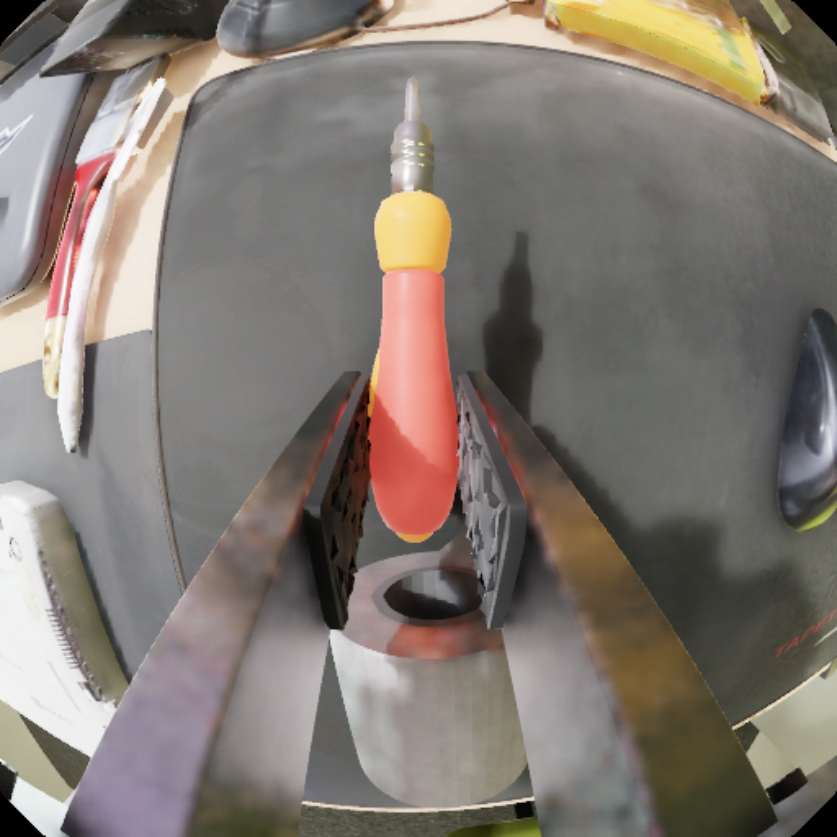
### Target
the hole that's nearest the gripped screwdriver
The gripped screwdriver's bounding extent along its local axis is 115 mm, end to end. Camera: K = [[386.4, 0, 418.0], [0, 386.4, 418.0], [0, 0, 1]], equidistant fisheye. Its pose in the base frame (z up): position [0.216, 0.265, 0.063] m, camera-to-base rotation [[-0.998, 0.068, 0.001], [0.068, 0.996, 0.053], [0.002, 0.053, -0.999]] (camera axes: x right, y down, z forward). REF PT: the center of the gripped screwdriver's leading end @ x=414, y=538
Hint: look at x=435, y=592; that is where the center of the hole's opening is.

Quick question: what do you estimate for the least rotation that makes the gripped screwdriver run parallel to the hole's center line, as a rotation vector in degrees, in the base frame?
[10, 0, 4]
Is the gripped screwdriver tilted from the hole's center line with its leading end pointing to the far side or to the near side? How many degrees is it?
10° to the far side
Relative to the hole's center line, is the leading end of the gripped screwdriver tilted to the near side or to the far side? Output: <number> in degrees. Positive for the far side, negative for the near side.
10
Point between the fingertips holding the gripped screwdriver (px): x=413, y=419
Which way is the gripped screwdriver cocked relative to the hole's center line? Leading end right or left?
Left
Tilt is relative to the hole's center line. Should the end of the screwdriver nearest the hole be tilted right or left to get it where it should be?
right
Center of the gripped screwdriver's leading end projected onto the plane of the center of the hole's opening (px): x=417, y=572
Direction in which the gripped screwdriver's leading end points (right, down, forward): [0.00, 0.97, 0.23]
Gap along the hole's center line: 9.6 mm
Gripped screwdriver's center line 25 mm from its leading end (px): x=413, y=443
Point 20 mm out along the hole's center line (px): x=430, y=511
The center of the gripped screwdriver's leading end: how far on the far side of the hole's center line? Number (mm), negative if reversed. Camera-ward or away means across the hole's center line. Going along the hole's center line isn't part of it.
11.7
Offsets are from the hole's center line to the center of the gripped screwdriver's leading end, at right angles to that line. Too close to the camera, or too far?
Too far.
